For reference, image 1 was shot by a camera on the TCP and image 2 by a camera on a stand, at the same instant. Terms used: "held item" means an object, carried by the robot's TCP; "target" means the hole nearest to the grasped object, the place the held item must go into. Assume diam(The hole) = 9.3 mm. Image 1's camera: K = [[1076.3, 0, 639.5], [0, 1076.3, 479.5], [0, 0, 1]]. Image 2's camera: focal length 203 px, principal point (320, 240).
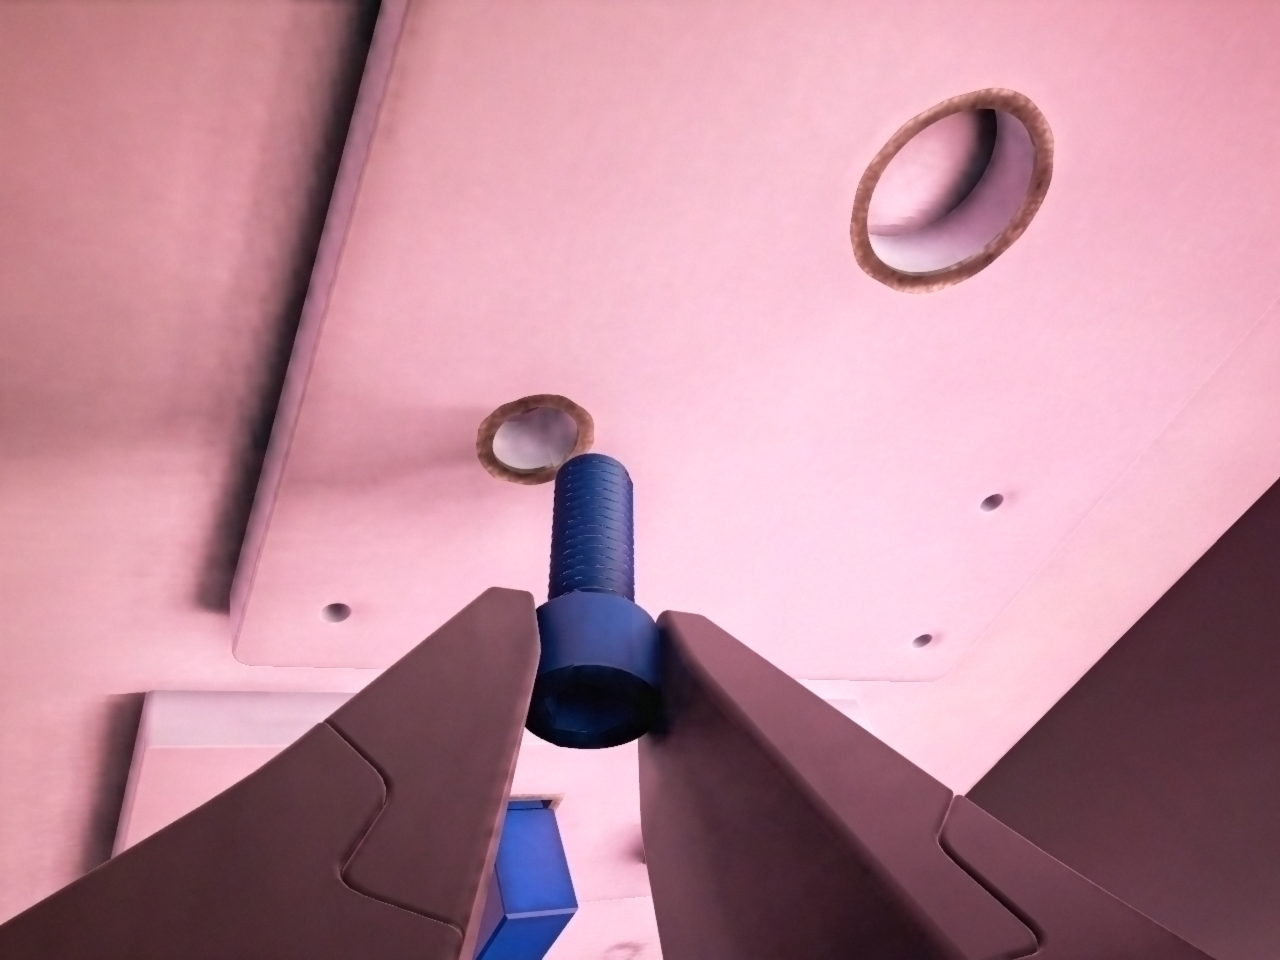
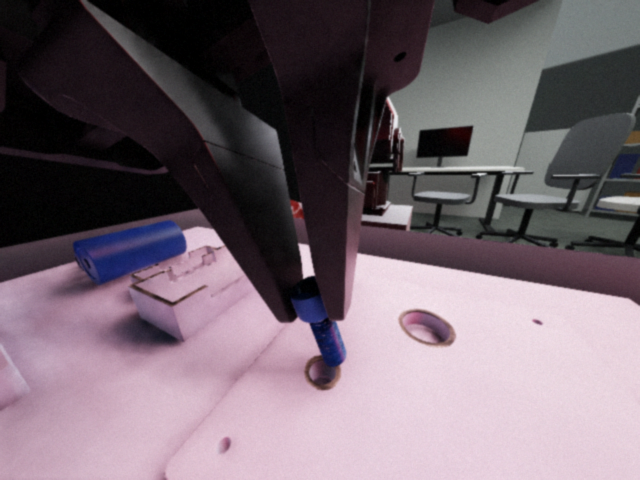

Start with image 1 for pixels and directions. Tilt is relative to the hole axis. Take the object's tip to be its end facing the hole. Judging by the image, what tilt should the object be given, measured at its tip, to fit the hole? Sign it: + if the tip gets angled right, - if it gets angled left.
-15°

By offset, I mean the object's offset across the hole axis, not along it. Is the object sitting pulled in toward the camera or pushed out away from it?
Pushed out away from the camera, 1.2 mm.

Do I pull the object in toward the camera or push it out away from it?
Pull it in toward the camera, 1.2 mm.

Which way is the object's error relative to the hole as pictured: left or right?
Right

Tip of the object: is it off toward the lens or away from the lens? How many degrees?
Away from the lens, 5°

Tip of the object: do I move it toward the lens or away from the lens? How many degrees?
Toward the lens, 5°

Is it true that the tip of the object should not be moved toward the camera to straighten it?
No
